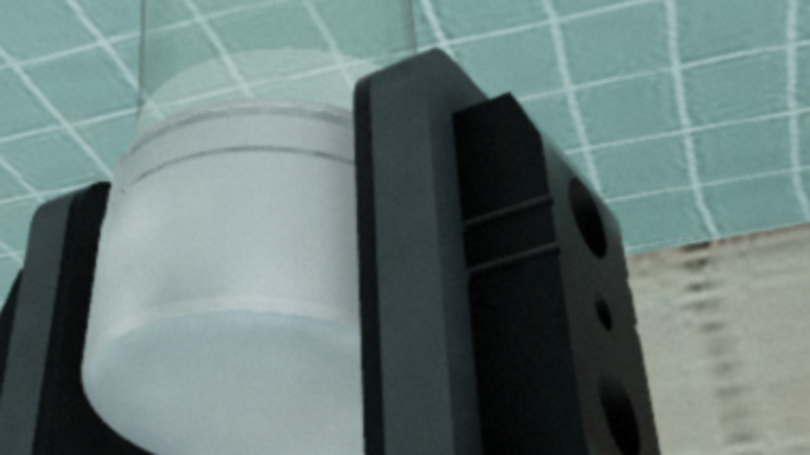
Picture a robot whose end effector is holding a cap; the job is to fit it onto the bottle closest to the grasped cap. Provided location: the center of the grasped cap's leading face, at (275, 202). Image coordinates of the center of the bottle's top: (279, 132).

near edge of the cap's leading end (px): (273, 95)
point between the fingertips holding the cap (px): (277, 232)
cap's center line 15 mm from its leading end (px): (267, 345)
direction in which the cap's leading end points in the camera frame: [0.12, -0.77, 0.63]
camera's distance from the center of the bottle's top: 11.8 cm
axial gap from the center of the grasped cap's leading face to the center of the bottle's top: 4.2 mm
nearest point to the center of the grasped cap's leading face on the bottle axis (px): (281, 171)
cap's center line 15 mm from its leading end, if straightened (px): (280, 354)
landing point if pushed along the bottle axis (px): (274, 164)
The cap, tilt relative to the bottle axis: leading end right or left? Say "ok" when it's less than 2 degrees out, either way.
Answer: right
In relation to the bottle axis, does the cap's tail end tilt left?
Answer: yes
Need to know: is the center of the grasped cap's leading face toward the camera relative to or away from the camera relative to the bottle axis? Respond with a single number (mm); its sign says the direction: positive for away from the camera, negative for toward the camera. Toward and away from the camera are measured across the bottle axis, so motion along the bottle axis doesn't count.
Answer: 5.7
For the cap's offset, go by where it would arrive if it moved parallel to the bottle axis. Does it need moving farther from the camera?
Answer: No.
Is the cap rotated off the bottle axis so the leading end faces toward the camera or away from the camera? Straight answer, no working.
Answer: away
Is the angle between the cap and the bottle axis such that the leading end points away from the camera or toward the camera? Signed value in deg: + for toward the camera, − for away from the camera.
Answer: -6.5
